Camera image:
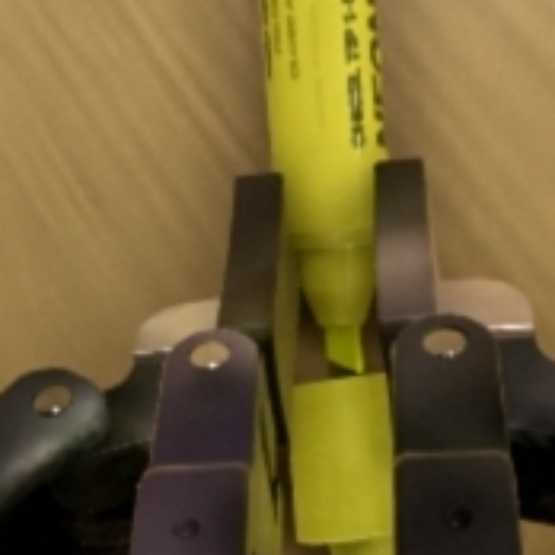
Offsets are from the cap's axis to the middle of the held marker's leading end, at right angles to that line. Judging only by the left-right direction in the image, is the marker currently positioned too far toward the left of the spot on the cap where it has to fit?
No
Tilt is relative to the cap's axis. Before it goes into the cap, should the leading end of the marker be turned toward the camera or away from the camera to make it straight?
toward
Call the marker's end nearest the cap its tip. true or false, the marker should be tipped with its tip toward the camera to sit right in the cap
true
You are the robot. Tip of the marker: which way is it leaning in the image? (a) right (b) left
b
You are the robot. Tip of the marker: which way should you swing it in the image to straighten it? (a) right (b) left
a
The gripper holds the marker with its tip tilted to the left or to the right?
The tip is tilted to the left.
